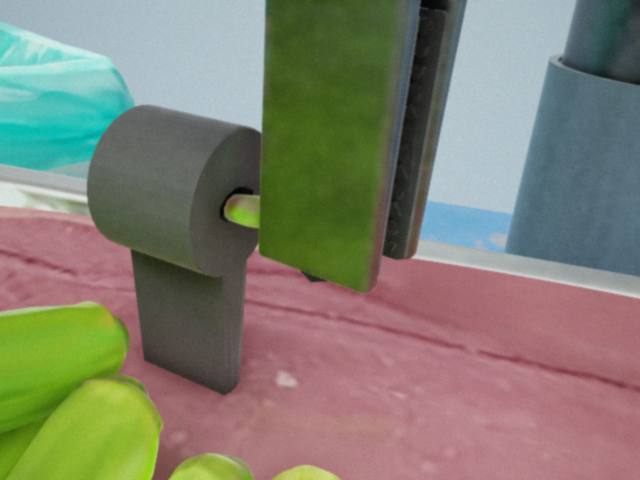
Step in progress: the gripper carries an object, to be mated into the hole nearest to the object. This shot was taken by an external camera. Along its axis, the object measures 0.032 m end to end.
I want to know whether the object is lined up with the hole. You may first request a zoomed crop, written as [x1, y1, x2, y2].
[160, 170, 260, 270]
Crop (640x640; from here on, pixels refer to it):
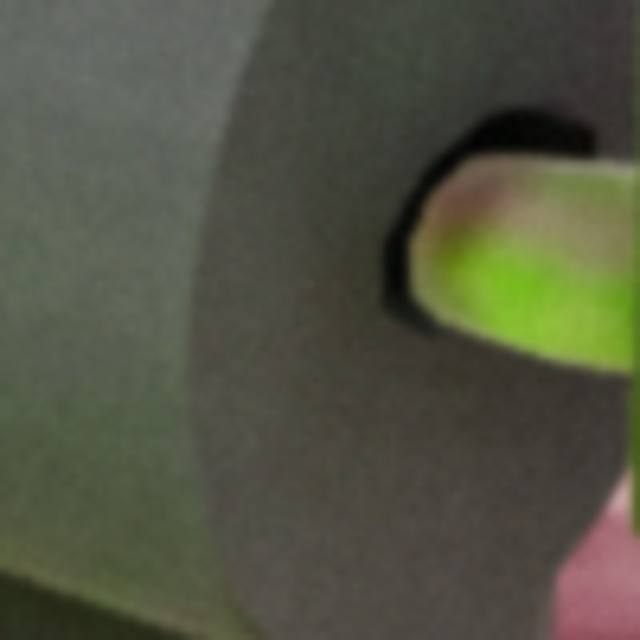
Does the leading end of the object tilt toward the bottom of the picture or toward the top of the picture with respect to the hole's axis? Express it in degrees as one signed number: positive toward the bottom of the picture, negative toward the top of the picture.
5
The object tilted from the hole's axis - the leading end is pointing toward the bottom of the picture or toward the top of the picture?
down
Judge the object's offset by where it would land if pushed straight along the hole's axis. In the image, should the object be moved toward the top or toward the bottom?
Top
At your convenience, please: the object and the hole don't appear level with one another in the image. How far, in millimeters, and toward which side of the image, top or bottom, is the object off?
Toward the bottom, 0.9 mm
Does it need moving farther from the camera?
Yes.
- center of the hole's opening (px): (493, 216)
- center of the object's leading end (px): (473, 237)
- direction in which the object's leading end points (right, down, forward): [-0.89, -0.18, 0.42]
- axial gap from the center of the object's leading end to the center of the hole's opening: 1.1 mm
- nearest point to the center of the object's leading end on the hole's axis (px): (518, 223)
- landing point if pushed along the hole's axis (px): (448, 229)
